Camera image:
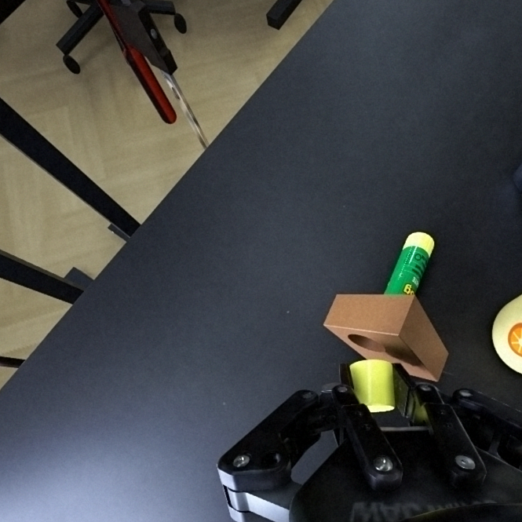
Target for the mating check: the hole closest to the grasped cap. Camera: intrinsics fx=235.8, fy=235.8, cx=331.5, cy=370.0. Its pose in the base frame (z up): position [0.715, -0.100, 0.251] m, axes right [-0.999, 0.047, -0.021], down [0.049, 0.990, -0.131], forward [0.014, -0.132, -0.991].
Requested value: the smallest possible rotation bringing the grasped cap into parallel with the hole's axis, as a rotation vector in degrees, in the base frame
[-10, 5, -23]

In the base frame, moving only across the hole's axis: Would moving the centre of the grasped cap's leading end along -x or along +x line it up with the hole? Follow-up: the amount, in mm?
8.0 mm +x

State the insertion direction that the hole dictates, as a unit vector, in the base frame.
[-0.44, -0.90, 0.00]

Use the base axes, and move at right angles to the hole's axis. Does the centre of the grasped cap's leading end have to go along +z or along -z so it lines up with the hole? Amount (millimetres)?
Can't tell exactly from this view: probably between 23.0 mm -z and 11.0 mm -z. A closer look or another angle would help.

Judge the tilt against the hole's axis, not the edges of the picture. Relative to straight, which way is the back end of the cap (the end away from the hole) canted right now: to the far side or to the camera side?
Camera side

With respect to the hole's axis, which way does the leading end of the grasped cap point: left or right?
Left

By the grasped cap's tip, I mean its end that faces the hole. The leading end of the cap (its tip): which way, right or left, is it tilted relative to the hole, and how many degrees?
Left, 23°

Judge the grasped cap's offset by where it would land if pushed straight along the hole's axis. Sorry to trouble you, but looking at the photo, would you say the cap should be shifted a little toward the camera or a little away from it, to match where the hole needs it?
away

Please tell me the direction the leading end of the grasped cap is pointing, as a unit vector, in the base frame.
[-0.05, -0.98, -0.18]
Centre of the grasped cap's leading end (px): (370, 367)
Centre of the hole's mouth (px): (366, 343)
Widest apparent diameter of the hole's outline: 40 px
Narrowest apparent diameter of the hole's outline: 11 px
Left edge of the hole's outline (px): (347, 336)
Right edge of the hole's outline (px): (385, 350)
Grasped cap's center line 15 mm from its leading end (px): (371, 387)
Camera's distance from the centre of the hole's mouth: 18.9 cm
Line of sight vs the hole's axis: 74°
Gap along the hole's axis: 19.0 mm
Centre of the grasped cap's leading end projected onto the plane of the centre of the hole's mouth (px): (380, 343)
